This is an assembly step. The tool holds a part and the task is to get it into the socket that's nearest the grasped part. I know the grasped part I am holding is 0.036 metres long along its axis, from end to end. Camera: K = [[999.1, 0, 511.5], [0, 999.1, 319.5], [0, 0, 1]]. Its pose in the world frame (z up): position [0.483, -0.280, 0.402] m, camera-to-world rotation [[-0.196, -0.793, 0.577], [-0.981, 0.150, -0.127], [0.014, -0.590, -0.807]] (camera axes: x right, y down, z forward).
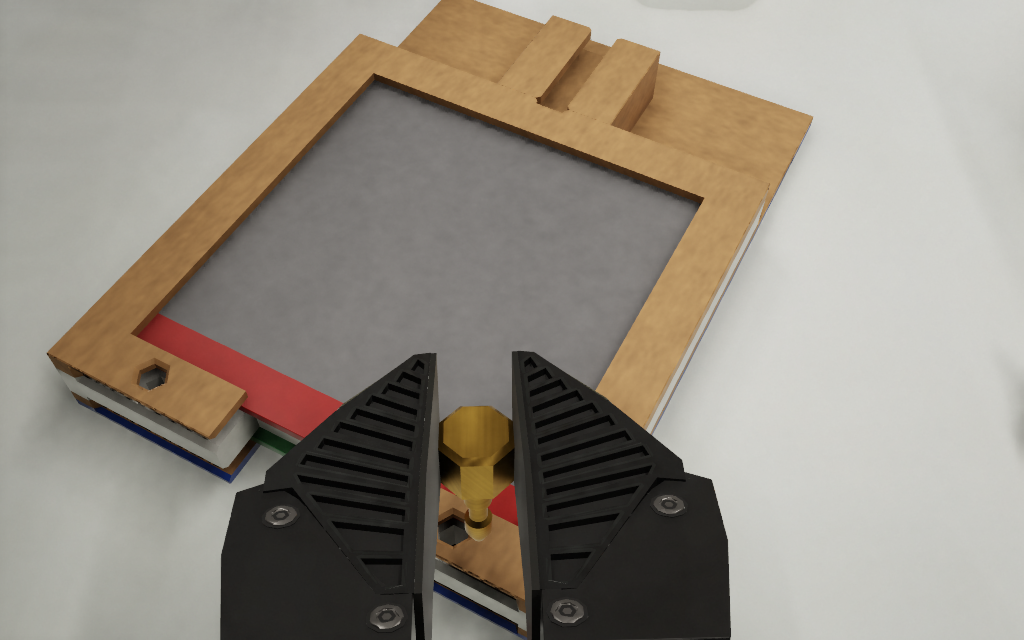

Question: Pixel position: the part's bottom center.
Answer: (478, 536)
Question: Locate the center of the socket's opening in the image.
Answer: (452, 528)
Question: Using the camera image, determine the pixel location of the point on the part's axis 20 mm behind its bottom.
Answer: (477, 482)
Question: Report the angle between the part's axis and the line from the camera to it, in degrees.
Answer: 33.2
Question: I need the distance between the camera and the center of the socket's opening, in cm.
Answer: 23.4 cm
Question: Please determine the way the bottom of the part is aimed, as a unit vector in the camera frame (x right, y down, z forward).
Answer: [-0.01, 0.71, 0.70]
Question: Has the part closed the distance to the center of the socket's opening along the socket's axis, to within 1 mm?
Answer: no
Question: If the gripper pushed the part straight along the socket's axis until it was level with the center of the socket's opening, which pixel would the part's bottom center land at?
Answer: (479, 552)
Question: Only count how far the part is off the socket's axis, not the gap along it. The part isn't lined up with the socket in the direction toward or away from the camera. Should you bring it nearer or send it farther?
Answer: Farther
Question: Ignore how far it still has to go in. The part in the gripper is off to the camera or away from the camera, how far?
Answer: To the camera, 6.2 mm.
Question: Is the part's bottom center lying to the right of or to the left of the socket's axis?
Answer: right
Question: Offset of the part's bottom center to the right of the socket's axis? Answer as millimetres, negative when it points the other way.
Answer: 5.7
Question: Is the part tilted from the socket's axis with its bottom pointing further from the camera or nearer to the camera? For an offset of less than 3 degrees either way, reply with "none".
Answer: nearer
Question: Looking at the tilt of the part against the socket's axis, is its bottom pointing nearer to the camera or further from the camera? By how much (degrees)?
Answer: 9.3 degrees nearer
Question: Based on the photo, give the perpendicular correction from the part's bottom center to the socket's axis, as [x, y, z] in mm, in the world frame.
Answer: [6.9, 4.9, 0.0]
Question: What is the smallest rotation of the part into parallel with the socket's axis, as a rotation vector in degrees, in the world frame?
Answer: [-1, -9, 0]
